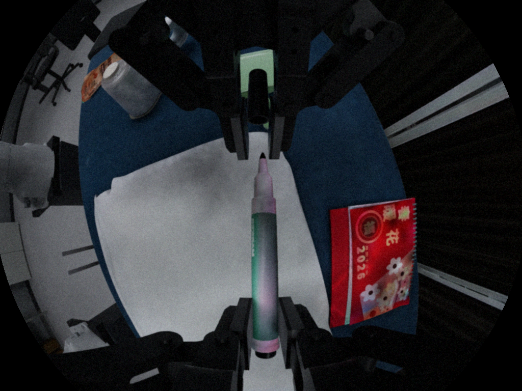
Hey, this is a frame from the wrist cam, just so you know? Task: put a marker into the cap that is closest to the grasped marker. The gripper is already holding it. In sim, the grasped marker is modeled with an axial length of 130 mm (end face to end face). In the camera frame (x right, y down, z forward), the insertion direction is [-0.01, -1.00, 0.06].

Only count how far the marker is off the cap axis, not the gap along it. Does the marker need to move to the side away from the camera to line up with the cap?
No
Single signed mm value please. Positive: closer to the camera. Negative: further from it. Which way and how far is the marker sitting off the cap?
-5.8
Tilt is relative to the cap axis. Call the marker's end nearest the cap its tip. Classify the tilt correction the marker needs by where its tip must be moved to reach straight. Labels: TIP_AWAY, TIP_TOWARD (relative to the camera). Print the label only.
TIP_TOWARD
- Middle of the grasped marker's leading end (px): (262, 153)
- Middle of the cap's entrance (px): (258, 120)
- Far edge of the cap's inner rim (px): (258, 123)
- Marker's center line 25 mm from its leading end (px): (263, 186)
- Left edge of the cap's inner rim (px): (249, 120)
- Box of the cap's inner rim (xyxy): [249, 116, 267, 123]
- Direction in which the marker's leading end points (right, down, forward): [-0.01, -0.93, 0.35]
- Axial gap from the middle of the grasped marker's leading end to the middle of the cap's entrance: 22.4 mm
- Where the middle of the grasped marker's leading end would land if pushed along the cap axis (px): (262, 123)
